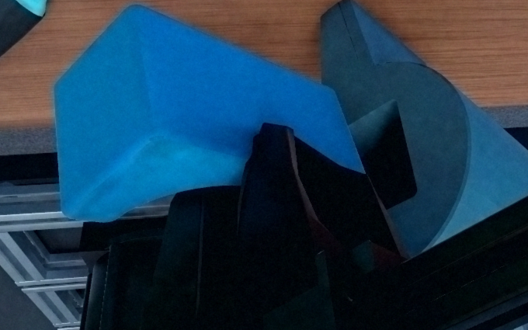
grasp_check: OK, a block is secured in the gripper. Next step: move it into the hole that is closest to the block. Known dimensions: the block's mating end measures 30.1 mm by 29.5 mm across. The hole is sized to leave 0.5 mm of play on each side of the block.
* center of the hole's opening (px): (360, 167)
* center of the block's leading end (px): (311, 166)
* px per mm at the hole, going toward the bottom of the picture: 3.7
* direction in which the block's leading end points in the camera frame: [0.61, 0.24, 0.76]
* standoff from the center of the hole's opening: 16 mm
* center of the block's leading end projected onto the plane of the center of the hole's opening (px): (350, 187)
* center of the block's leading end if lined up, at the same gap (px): (322, 145)
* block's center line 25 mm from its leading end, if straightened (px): (236, 127)
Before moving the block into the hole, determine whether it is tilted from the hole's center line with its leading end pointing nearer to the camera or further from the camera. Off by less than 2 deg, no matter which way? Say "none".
further
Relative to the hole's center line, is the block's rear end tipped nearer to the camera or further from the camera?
nearer
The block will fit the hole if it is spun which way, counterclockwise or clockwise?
clockwise
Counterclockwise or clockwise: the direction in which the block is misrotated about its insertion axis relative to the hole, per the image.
counterclockwise
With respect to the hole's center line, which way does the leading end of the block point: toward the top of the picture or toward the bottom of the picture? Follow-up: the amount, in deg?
7 deg up
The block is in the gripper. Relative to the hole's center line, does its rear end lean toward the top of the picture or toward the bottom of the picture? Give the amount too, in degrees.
7 deg down
